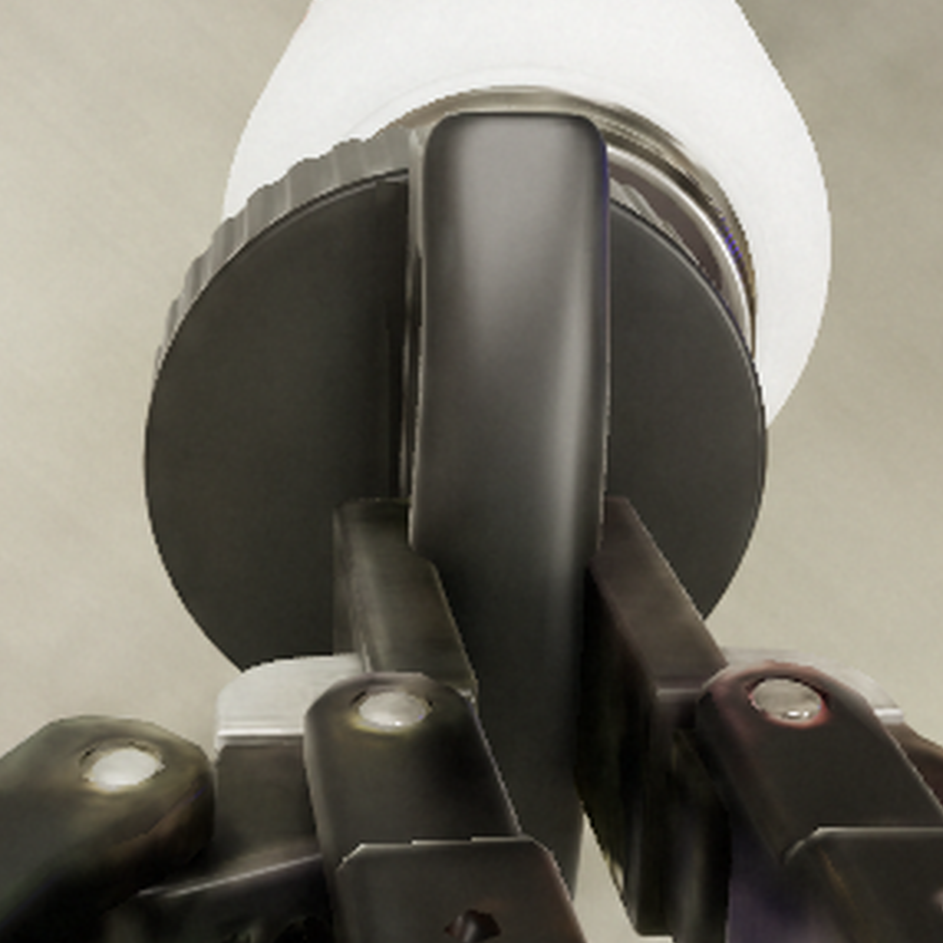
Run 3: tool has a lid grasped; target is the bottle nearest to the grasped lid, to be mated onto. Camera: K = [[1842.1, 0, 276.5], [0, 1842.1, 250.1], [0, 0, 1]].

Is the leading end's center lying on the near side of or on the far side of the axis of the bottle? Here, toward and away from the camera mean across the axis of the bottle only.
near side

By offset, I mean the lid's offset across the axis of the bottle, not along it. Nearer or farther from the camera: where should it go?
farther

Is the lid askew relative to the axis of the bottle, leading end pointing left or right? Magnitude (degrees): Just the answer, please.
left, 7°

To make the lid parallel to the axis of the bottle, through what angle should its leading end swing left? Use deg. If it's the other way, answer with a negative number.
-7

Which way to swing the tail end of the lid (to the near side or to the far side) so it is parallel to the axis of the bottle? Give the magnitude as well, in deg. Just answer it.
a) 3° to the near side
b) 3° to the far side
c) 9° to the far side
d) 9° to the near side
b

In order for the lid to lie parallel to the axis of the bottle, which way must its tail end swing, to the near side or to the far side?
far side
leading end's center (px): (438, 405)
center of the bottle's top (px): (519, 350)
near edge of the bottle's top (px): (531, 128)
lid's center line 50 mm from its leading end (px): (488, 592)
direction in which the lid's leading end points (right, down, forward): [-0.01, -0.27, 0.96]
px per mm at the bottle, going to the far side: 7.2
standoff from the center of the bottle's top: 21.8 mm
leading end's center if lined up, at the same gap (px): (519, 418)
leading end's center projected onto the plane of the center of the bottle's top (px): (445, 338)
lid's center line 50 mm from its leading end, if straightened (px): (417, 617)
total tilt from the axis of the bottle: 8°
